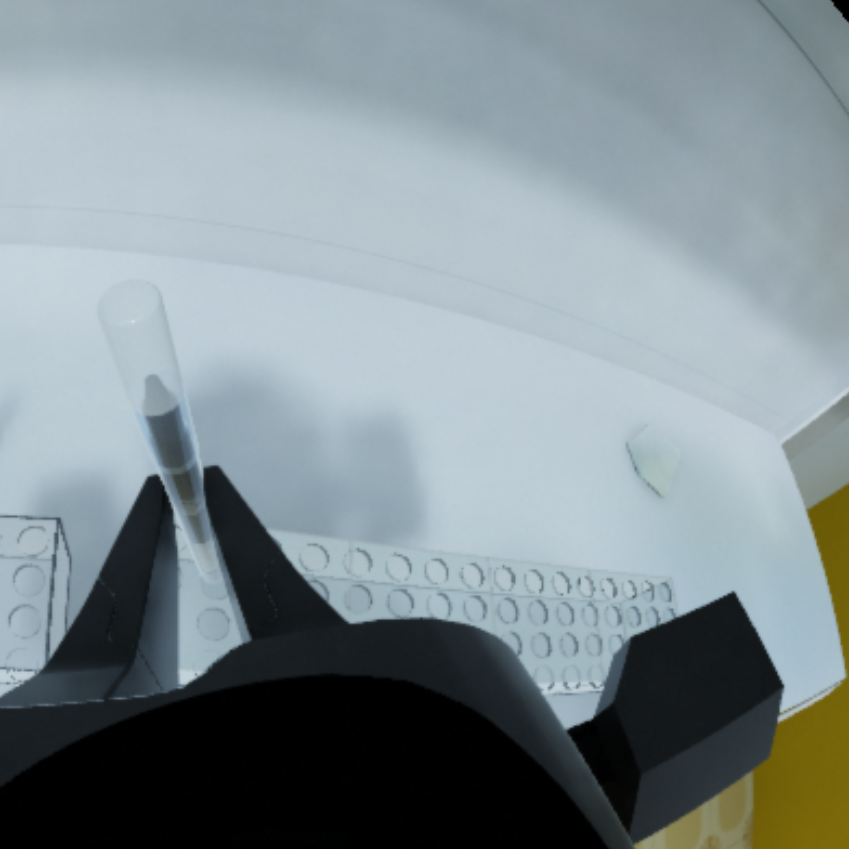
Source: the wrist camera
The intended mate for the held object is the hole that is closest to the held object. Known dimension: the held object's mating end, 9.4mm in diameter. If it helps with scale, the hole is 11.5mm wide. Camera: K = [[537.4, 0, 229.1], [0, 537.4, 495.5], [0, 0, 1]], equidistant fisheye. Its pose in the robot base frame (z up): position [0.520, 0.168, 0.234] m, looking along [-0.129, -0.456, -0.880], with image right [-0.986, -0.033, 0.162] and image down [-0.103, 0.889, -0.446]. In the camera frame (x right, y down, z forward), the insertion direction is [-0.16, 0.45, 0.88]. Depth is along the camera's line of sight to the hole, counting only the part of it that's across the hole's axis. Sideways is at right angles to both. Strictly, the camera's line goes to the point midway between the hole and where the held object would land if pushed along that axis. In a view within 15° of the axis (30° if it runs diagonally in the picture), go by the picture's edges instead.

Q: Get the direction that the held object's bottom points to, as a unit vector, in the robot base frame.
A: [-0.23, -0.04, -0.97]
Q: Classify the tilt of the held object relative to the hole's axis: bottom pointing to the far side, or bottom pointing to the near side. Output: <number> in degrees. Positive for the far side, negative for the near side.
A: 7
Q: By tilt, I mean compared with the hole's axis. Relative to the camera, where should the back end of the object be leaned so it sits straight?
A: Away from the camera
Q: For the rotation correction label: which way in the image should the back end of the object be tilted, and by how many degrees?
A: Right, 11°
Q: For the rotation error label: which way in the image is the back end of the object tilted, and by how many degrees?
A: Left, 11°
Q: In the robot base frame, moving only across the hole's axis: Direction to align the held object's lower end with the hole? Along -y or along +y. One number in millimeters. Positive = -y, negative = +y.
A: -2.1
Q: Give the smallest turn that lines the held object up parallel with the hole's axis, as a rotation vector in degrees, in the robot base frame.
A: [3, -13, 0]
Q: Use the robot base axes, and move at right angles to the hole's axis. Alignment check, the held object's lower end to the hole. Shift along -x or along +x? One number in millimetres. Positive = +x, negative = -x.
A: -2.5
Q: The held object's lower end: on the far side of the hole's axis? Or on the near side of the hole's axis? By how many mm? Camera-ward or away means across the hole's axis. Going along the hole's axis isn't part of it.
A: 1.1 mm to the far side
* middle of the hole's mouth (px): (217, 583)
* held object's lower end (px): (213, 571)
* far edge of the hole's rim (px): (223, 570)
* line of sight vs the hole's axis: 19°
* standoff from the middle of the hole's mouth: 7.8 mm
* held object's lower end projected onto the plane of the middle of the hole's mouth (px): (210, 577)
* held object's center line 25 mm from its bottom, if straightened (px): (224, 545)
